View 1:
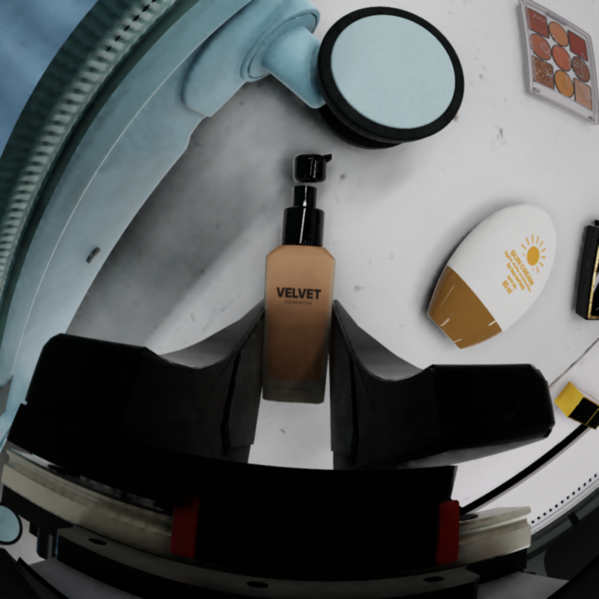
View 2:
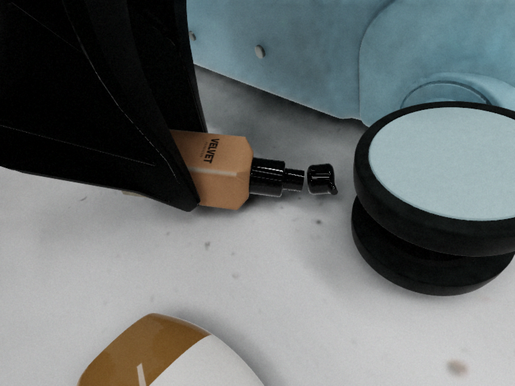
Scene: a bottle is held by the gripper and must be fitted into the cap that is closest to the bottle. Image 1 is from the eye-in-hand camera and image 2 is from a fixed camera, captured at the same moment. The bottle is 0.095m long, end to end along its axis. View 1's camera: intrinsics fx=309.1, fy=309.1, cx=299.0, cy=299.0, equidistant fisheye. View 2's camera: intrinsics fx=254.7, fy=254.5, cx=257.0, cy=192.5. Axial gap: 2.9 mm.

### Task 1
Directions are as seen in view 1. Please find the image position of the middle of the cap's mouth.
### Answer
(309, 182)
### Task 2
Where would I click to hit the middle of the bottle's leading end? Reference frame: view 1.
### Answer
(305, 188)
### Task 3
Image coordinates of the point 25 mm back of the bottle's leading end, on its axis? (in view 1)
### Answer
(302, 242)
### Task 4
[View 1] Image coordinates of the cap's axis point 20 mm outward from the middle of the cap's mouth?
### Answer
(308, 226)
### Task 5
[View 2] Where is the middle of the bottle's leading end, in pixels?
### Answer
(302, 180)
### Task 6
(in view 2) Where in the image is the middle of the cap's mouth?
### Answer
(307, 180)
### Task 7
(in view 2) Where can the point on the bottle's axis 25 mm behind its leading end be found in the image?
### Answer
(254, 175)
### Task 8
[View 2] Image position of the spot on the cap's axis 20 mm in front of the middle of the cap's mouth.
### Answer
(269, 183)
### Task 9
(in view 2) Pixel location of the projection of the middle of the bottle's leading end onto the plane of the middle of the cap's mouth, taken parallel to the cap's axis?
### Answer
(308, 180)
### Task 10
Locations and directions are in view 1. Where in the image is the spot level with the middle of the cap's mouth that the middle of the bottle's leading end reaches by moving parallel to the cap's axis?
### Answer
(305, 182)
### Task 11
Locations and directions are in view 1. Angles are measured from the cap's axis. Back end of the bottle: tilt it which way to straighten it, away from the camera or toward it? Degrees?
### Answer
Away from the camera, 16°
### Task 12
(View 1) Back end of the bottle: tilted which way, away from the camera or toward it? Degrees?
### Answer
Toward the camera, 16°
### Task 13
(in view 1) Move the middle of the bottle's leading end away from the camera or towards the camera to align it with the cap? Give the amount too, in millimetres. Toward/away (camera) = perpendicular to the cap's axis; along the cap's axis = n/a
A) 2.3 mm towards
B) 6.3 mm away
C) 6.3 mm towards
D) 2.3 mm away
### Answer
A
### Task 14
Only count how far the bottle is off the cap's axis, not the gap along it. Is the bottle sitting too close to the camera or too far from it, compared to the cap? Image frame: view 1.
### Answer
Too far
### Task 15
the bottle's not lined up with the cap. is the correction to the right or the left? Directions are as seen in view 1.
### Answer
to the right
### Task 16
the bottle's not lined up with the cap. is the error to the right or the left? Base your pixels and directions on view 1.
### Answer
to the left
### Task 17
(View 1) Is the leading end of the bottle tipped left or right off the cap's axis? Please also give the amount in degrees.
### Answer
1° right
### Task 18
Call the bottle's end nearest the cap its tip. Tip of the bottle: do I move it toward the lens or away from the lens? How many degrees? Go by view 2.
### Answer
Toward the lens, 11°
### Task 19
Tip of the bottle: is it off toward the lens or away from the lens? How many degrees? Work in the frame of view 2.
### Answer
Away from the lens, 11°
